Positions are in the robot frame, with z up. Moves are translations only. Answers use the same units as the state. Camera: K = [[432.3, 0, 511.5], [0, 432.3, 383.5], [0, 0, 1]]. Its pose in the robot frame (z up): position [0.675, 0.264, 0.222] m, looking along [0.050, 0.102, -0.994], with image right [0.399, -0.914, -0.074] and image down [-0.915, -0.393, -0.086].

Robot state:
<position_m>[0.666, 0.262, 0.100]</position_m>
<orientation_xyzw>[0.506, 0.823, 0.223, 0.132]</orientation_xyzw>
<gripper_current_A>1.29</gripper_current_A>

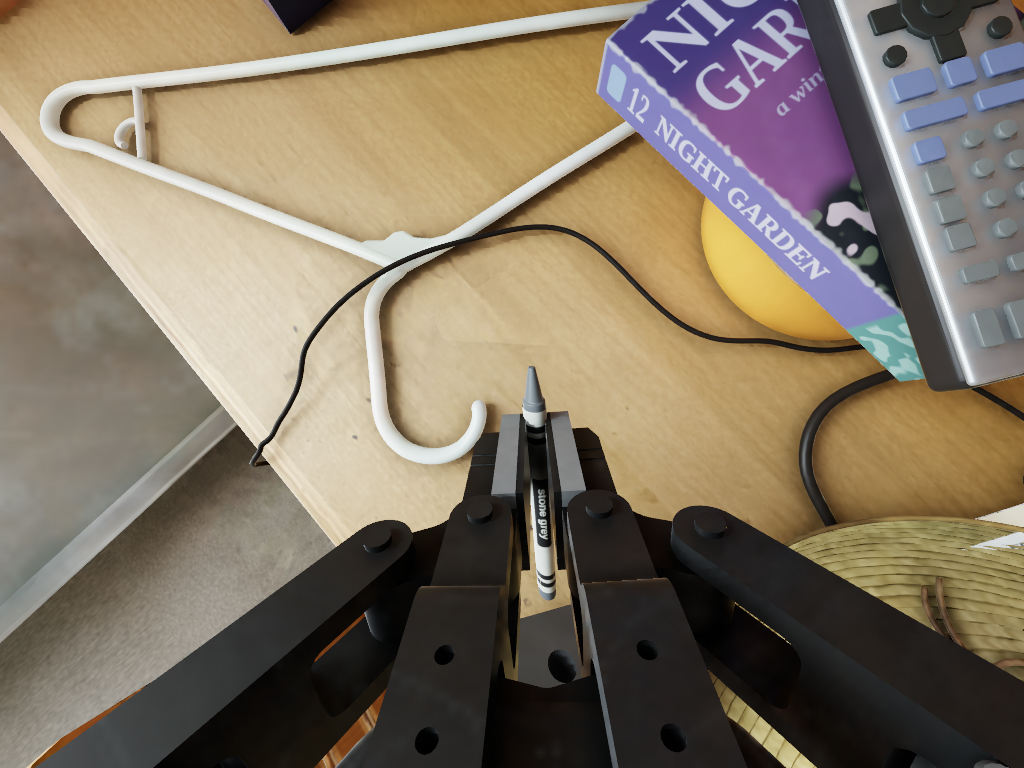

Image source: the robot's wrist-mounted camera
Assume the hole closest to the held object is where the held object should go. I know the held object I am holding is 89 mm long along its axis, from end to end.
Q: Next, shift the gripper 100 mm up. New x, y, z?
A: [0.666, 0.262, 0.200]

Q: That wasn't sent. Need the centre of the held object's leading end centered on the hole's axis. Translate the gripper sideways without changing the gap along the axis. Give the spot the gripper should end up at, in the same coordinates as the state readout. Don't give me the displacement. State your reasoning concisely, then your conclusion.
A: Now at [0.666, 0.262, 0.100]
Move by [-0.002, -0.005, 0.008]
x: 0.666 - 0.002 = 0.664
y: 0.262 - 0.005 = 0.257
z: 0.100 + 0.008 = 0.108
=> [0.664, 0.257, 0.108]
